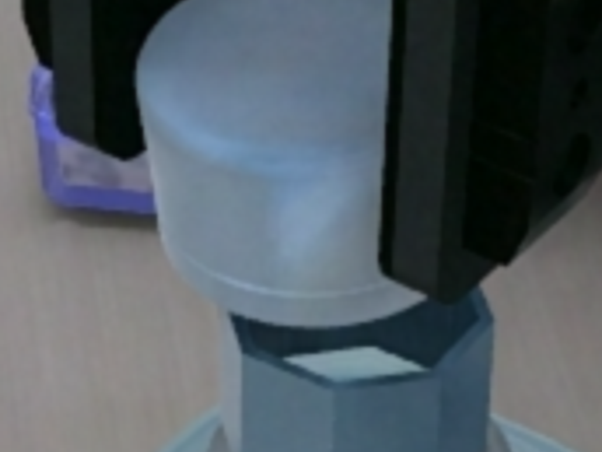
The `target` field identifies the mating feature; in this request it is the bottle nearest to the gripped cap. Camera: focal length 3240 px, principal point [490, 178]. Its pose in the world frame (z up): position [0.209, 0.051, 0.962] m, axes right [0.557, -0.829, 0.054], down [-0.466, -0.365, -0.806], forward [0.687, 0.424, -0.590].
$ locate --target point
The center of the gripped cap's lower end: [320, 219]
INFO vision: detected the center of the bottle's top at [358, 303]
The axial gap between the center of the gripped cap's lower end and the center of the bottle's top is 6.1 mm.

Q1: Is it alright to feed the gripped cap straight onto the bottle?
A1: Not yet. Swing the gripped cap's top 3.3° right and 4.2° away from the camera, pivoting on its bottom. Move the gripped cap 4 mm right and 6 mm towards the camera. Then push it straight on.
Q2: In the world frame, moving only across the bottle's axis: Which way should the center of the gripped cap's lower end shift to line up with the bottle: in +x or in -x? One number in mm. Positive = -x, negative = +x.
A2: +2
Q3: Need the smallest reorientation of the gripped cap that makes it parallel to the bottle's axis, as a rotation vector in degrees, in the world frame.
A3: [0, 5, 0]
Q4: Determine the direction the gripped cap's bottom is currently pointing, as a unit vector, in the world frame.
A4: [0.09, 0.00, -1.00]
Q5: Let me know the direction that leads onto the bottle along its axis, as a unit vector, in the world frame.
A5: [0.00, 0.00, -1.00]
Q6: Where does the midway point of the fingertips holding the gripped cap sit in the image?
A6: [307, 127]
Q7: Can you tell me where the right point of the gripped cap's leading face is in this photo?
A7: [481, 217]
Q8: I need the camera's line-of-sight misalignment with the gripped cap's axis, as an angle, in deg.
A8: 48.9°
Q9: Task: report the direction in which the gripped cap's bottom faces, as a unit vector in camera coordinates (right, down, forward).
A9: [0.00, 0.76, 0.65]
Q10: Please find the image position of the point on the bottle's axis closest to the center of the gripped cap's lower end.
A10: [360, 254]
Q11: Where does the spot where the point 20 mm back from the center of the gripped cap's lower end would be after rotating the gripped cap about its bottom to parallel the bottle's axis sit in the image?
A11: [325, 53]
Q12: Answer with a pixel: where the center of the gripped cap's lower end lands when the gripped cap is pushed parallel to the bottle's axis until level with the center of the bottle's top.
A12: [319, 268]
